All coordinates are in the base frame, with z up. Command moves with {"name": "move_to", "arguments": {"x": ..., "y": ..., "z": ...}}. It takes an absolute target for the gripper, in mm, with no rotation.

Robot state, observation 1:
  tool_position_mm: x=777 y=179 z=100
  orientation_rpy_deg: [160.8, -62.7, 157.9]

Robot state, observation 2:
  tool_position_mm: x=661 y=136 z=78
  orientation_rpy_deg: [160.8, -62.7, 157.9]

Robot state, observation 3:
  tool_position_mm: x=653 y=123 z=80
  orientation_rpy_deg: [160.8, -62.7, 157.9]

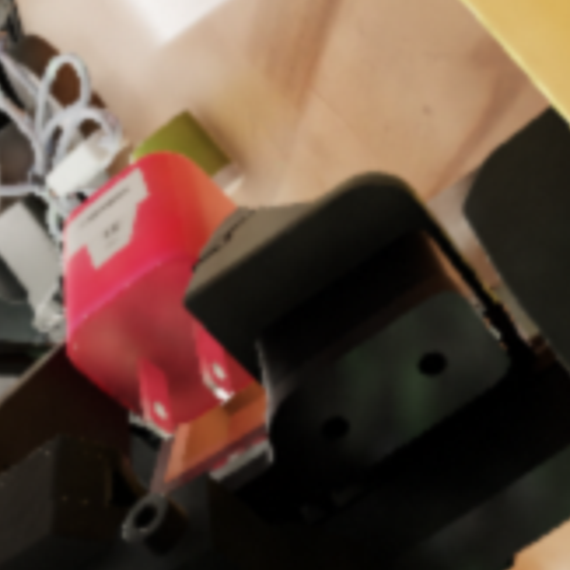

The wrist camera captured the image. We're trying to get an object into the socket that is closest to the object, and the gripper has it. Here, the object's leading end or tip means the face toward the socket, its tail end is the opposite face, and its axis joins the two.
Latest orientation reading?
[160.8, -62.7, 157.9]

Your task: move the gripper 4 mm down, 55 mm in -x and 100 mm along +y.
{"name": "move_to", "arguments": {"x": 598, "y": 223, "z": 76}}
